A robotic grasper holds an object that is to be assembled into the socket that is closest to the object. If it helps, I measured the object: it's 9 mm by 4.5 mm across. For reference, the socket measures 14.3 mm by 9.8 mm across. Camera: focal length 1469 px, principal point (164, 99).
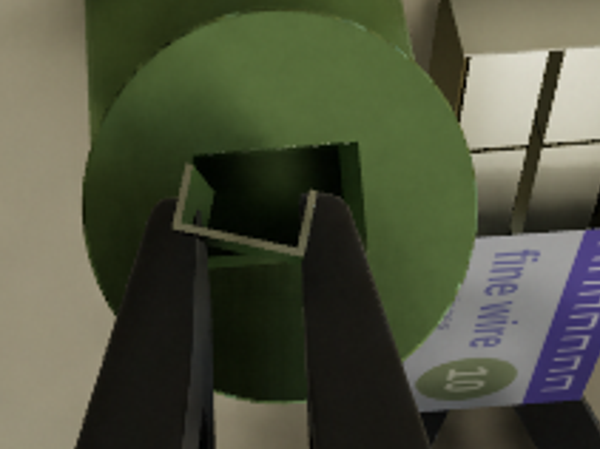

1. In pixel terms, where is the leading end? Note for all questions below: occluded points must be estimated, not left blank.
(255, 228)

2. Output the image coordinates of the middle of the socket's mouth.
(280, 205)

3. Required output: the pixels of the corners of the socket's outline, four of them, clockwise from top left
(192, 154), (358, 141), (368, 255), (201, 269)

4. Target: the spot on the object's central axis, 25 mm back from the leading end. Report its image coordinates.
(244, 209)

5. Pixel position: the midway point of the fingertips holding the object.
(251, 230)

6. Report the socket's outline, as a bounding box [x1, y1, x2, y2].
[192, 141, 368, 269]

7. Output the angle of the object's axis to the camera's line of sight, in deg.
3 deg

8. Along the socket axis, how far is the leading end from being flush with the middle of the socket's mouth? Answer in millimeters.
Unclear when looking along the axis: roughly 0 to 11 mm. A side view would settle it.

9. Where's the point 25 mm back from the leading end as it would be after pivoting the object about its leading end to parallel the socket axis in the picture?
(277, 244)

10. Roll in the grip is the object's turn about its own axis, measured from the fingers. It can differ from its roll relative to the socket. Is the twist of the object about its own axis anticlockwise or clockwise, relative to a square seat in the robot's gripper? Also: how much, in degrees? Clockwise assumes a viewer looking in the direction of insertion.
Clockwise, 14 deg

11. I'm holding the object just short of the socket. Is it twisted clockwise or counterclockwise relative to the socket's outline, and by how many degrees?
Clockwise, 17 degrees.

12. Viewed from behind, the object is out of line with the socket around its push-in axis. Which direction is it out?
Clockwise

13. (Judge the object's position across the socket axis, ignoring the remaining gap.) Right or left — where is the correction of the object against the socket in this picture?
Right

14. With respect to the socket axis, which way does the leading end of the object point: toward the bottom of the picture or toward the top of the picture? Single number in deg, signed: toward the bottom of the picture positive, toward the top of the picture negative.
5

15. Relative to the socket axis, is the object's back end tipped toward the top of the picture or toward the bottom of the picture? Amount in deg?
Up, 5 deg

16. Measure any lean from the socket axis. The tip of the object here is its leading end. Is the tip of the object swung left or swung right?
It's swung right.

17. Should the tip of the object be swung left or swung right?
It should be swung left.

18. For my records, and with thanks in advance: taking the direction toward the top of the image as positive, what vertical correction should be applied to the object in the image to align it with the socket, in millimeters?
+1.9 mm

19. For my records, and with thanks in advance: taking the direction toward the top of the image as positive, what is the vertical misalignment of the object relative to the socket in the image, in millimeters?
-1.9 mm
